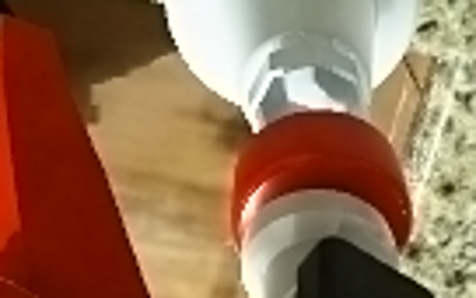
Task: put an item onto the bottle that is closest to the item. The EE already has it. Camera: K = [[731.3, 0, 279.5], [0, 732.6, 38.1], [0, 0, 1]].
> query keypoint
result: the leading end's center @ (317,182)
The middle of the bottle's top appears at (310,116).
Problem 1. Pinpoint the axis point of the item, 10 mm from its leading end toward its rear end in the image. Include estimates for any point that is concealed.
(320,214)
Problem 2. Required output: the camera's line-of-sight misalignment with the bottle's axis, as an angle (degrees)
27
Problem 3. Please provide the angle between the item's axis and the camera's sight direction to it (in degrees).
36
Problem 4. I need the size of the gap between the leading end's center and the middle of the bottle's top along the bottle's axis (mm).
20
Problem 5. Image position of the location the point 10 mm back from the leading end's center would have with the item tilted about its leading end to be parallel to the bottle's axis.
(321,211)
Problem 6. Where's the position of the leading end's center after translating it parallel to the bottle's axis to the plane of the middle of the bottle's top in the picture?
(311,135)
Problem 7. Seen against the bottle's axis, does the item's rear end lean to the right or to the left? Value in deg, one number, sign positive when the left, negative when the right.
1
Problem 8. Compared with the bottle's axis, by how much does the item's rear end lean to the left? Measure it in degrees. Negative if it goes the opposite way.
1
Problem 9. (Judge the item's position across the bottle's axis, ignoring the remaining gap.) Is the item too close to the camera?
No.
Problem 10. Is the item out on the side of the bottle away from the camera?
Yes
